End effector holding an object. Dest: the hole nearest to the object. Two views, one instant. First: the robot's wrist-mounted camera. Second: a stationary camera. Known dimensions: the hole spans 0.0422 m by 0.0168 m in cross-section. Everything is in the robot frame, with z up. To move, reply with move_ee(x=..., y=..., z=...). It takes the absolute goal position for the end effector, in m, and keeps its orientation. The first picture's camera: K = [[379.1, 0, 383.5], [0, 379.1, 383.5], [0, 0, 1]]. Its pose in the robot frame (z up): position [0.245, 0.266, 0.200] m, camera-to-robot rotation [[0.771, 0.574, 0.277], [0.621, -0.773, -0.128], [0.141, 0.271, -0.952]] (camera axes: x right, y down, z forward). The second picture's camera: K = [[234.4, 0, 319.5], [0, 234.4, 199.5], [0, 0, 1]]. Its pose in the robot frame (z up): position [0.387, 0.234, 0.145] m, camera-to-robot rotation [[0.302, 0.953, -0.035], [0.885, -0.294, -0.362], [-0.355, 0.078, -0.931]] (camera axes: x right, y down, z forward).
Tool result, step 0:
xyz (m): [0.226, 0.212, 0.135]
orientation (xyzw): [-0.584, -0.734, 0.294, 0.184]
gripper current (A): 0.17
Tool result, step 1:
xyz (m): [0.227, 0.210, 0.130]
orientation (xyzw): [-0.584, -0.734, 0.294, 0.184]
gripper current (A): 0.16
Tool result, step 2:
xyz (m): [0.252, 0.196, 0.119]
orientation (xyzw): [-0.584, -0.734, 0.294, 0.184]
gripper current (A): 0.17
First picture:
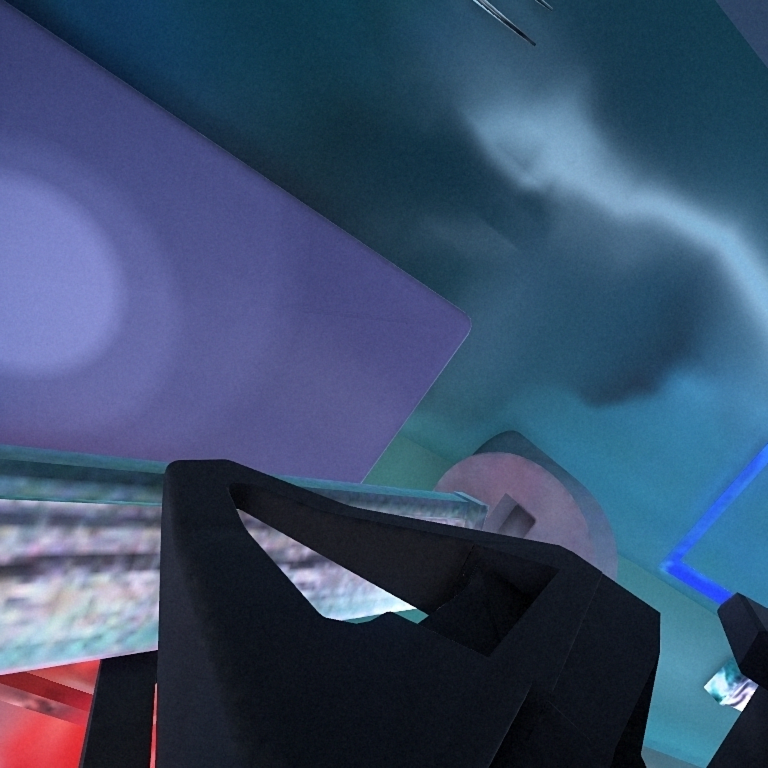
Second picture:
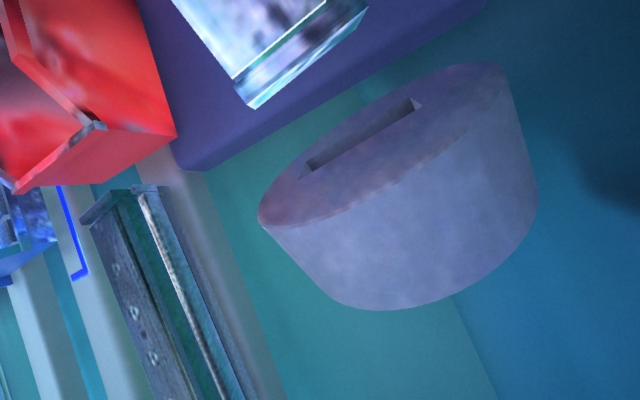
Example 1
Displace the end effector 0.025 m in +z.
move_ee(x=0.252, y=0.196, z=0.144)
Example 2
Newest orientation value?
[-0.584, -0.734, 0.294, 0.184]
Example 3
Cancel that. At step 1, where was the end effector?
[0.227, 0.210, 0.130]
